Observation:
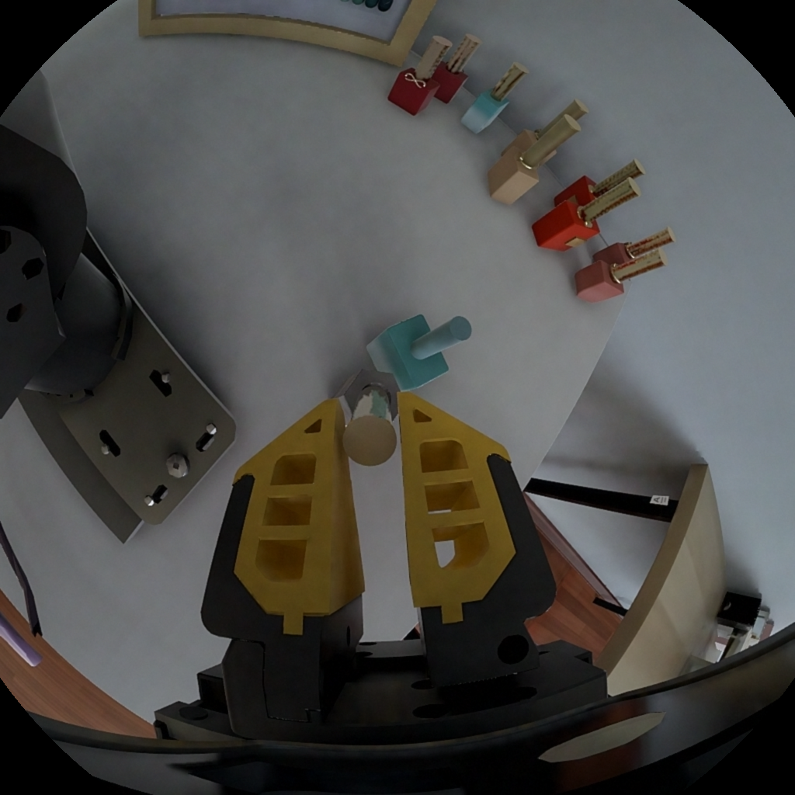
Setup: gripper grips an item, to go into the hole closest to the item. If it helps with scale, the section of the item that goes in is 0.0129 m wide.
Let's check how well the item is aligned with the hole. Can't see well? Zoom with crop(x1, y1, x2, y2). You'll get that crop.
crop(330, 300, 470, 440)
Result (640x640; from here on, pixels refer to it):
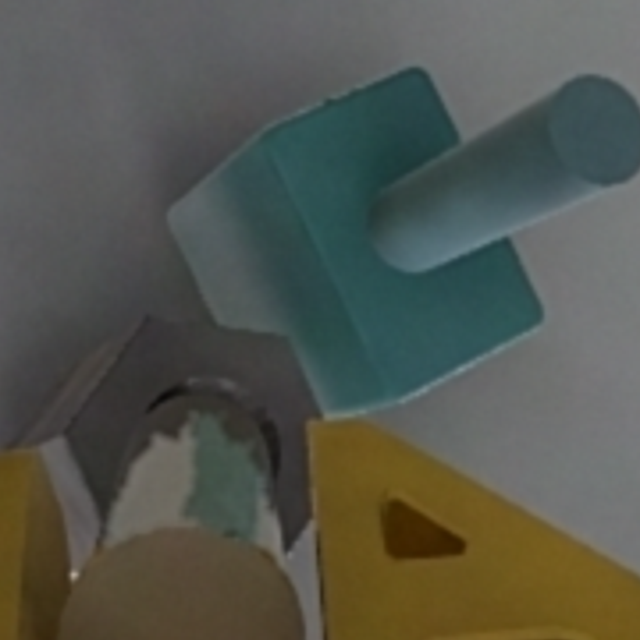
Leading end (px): (196, 464)
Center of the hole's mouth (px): (209, 452)
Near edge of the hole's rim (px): (137, 470)
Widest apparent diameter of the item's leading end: 144 px
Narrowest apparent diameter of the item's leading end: 138 px
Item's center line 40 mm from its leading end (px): (184, 619)
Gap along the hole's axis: 6 mm
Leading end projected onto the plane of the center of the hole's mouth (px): (178, 469)
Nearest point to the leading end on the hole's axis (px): (228, 447)
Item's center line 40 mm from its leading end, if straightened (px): (372, 421)

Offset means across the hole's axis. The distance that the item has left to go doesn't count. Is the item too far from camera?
No

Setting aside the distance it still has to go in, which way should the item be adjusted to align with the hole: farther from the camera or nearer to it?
Farther

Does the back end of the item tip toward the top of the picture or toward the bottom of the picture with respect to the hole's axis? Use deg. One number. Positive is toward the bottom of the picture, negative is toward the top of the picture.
13

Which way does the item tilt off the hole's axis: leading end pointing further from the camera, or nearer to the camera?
Further

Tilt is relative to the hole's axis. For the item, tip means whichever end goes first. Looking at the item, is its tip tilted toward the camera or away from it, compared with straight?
away
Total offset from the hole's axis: 3 mm
